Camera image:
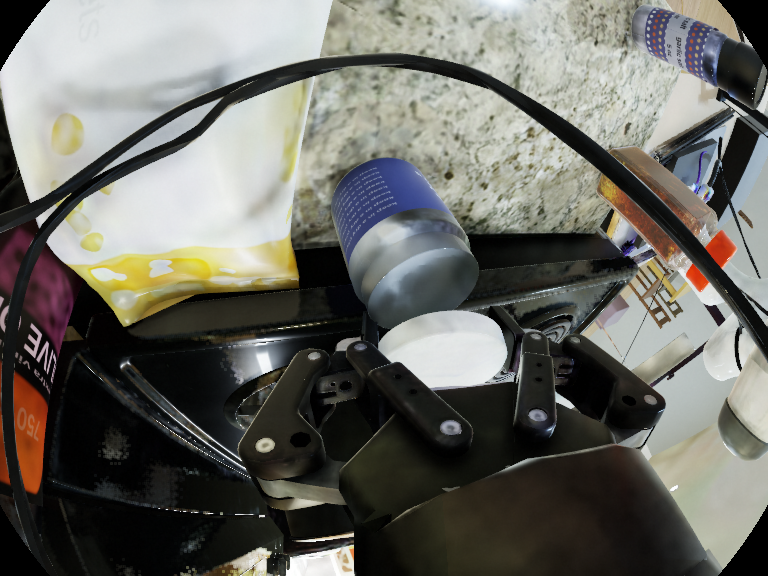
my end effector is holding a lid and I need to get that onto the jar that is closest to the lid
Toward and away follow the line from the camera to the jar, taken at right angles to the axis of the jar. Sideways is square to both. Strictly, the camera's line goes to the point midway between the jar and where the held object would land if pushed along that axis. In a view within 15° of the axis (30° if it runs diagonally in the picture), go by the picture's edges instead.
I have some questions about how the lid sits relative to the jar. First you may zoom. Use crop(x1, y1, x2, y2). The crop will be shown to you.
crop(330, 210, 530, 410)
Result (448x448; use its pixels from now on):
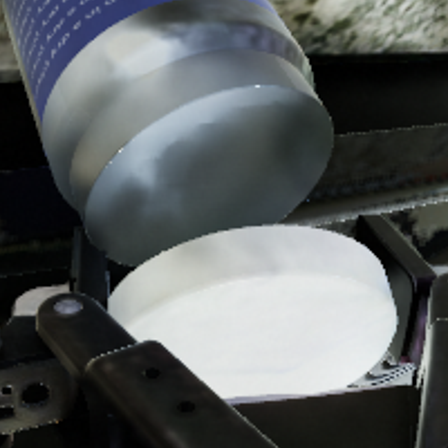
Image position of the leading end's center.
(246, 318)
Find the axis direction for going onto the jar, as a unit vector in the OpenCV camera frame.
[-0.30, -0.74, 0.60]
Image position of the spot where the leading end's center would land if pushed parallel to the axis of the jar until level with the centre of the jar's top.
(213, 246)
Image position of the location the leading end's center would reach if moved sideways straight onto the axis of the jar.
(254, 268)
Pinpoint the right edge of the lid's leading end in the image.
(387, 277)
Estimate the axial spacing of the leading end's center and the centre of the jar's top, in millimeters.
20.6 mm
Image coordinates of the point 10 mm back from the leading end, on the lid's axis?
(253, 356)
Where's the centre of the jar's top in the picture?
(215, 190)
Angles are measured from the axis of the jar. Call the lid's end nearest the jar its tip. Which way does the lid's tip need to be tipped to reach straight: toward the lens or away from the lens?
Toward the lens, by 10.6°.
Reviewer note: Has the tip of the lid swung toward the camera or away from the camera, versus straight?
The tip has swung 10.6° away from the camera.
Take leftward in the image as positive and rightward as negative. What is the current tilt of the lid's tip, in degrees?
-11.8°
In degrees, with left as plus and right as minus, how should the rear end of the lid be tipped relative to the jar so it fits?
-11.8°
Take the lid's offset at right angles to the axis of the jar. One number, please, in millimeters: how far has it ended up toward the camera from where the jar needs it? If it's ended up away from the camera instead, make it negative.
-22.3 mm
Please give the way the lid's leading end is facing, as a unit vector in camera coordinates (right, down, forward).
[-0.04, -0.71, 0.70]
